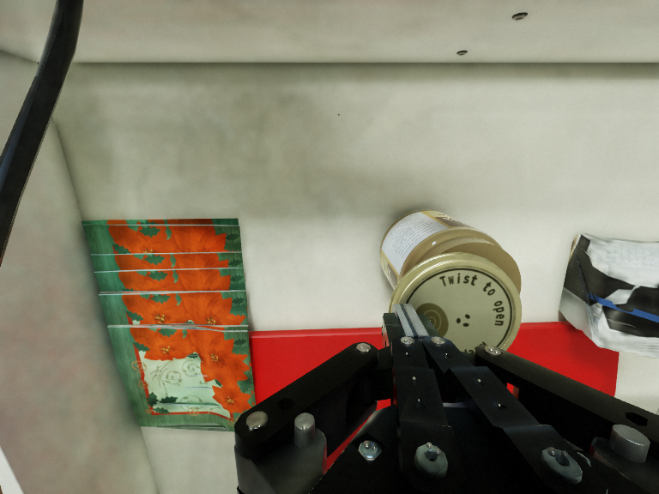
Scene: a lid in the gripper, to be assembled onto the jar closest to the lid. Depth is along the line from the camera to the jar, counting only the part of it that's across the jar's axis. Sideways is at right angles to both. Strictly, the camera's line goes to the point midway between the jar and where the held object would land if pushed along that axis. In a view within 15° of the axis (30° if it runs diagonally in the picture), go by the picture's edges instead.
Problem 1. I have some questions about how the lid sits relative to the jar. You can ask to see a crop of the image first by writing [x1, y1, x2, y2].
[260, 160, 560, 460]
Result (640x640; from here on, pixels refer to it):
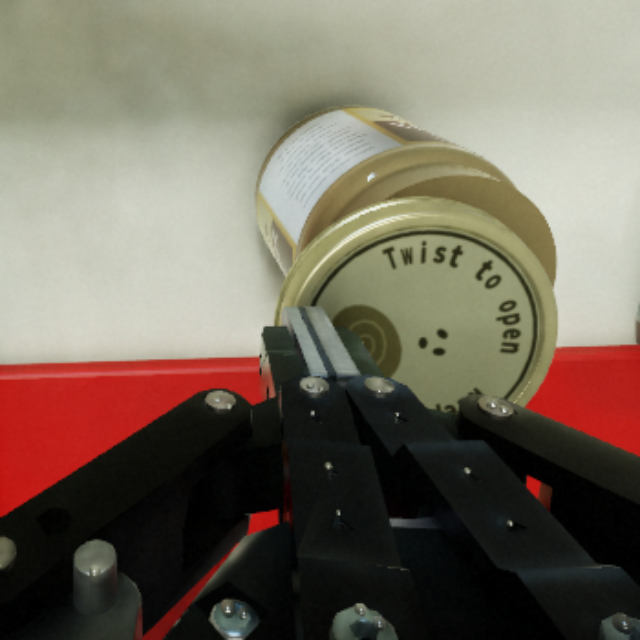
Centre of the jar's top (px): (442, 286)
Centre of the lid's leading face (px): (407, 325)
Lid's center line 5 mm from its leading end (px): (414, 333)
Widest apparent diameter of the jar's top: 242 px
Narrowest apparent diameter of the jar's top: 198 px
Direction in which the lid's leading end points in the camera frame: [0.04, -0.23, 0.97]
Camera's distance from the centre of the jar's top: 19.7 cm
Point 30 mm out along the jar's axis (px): (505, 344)
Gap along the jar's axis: 8.0 mm
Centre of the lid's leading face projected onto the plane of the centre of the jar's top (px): (394, 310)
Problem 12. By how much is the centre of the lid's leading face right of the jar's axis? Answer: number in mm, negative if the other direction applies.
-14.4
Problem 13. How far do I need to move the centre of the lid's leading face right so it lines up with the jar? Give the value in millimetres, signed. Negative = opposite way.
14.4
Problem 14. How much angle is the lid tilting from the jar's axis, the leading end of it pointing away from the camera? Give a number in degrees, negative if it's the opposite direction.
7
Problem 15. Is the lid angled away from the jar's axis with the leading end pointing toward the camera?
No
